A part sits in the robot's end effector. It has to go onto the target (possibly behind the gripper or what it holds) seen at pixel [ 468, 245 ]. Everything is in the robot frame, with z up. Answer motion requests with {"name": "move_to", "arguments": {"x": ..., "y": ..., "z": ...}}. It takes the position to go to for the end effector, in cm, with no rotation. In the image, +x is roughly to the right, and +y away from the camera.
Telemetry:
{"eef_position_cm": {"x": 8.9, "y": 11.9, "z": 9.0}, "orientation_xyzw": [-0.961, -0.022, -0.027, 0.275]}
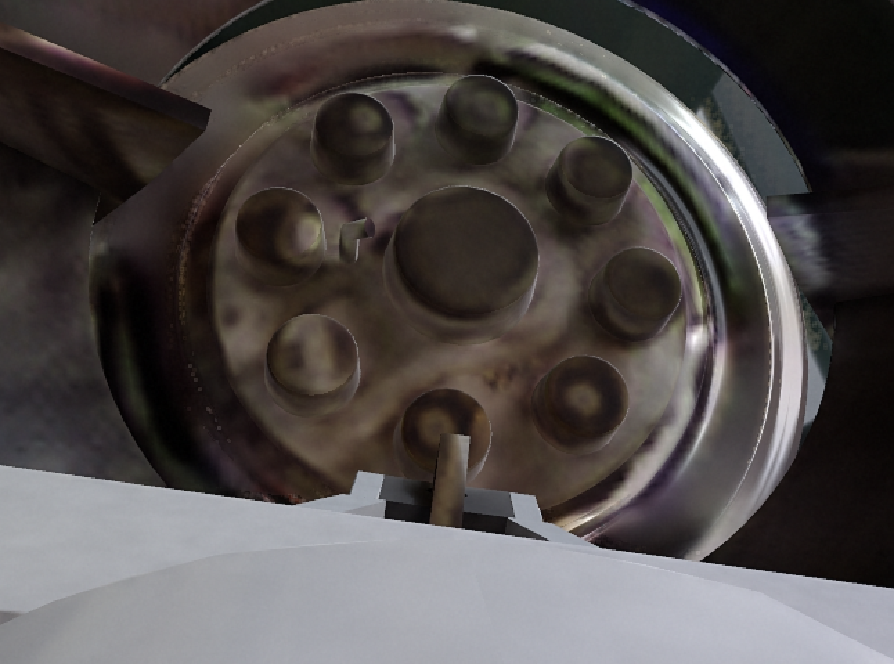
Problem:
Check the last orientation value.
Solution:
[-0.961, -0.022, -0.027, 0.275]
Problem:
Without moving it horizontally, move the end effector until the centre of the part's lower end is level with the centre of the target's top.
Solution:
{"name": "move_to", "arguments": {"x": 8.9, "y": 11.9, "z": 8.1}}
